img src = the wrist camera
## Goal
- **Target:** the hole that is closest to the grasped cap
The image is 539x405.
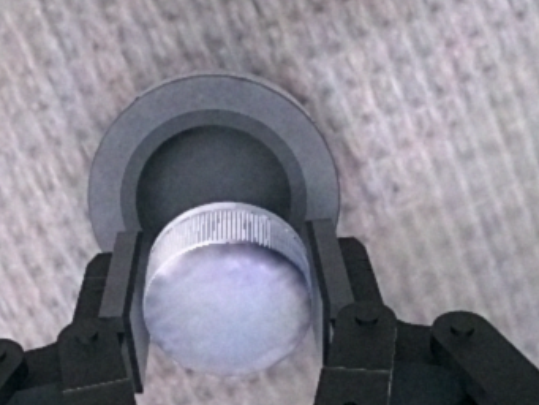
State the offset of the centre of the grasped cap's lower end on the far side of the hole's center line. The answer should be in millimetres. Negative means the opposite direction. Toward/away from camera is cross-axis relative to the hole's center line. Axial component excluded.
12.3
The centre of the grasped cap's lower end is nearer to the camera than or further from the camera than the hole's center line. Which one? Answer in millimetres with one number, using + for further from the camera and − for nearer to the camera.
12.3
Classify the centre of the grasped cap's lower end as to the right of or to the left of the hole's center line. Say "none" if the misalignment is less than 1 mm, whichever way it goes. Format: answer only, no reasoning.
right
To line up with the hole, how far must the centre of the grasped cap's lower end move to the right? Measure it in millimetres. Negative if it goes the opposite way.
-5.3
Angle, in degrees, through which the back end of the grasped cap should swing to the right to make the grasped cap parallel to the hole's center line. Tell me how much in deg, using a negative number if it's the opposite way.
-1.3
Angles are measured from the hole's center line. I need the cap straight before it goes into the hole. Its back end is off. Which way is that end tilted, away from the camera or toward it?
Away from the camera.
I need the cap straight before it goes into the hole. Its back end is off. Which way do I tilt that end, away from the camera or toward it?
Toward the camera.
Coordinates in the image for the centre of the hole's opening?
(213, 202)
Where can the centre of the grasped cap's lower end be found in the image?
(228, 272)
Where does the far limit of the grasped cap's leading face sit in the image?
(222, 335)
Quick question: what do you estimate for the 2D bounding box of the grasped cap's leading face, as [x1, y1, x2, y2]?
[148, 201, 309, 335]
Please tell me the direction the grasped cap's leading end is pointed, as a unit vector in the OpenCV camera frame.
[-0.01, -0.37, 0.93]
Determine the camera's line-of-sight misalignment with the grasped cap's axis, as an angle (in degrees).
33.3
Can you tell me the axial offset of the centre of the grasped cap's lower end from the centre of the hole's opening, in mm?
19.9
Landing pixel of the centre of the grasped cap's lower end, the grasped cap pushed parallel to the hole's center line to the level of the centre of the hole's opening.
(229, 247)
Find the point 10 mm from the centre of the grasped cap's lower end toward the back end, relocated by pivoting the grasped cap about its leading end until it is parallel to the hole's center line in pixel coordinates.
(228, 287)
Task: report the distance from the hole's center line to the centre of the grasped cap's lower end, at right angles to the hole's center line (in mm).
13.4
